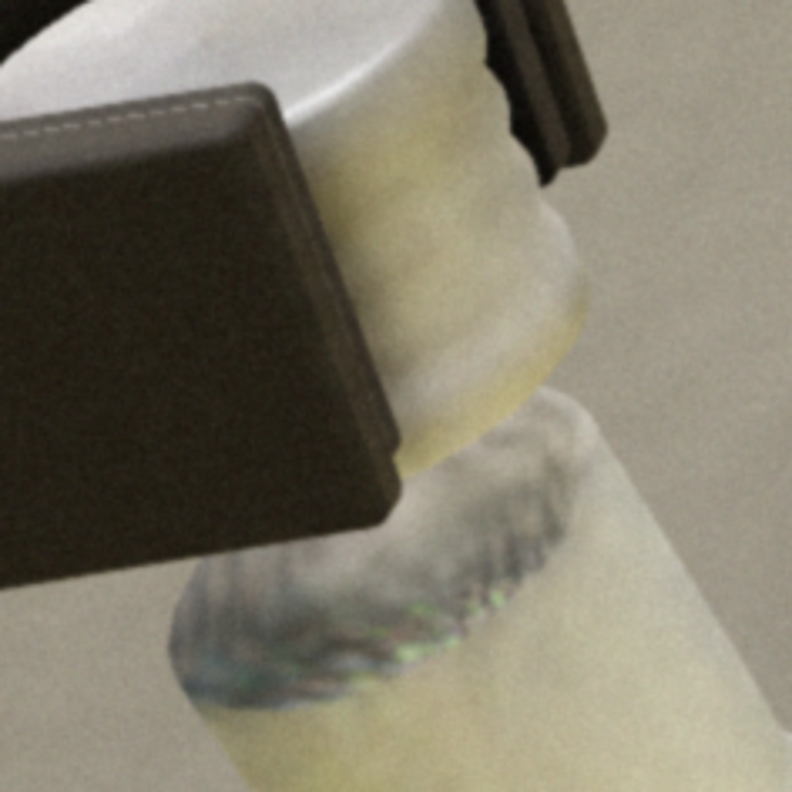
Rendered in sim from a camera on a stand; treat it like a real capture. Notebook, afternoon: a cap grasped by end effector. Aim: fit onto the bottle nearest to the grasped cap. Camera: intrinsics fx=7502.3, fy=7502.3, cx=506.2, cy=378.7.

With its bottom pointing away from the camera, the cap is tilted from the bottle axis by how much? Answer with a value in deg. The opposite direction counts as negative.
-5
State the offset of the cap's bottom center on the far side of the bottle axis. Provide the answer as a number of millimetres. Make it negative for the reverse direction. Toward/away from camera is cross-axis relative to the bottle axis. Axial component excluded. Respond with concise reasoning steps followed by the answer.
Bottom at (349, 397), bottle at (383, 547)
Gap along the axis ≈ 9.8 mm
Pushed straight on, it lands at (433, 529)
Its miss has a component of 12.3 px nearer to the camera
Scale that way ≈ 8.98 px/mm
Offset = 12.3 / 8.98 = 1.4 mm
=> -1.4
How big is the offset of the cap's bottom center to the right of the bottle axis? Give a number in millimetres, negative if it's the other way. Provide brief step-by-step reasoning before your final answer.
Bottom at (349, 397), bottle at (383, 547)
Gap along the axis ≈ 9.8 mm
Pushed straight on, it lands at (433, 529)
Its miss has a component of 52.0 px to the right
Scale that way ≈ 18.18 px/mm
Offset = 52.0 / 18.18 = 2.9 mm
=> 2.9
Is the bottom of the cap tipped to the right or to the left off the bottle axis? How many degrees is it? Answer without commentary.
Left, 9°
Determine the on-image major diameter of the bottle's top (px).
491 px
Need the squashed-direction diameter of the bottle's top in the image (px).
241 px
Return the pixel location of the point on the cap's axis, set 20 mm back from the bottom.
(212, 80)
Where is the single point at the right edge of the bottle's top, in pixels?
(591, 414)
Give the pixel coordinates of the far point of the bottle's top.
(320, 447)
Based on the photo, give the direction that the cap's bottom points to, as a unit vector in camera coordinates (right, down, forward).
[0.36, 0.84, 0.40]
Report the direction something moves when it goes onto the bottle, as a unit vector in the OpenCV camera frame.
[0.46, 0.74, 0.48]
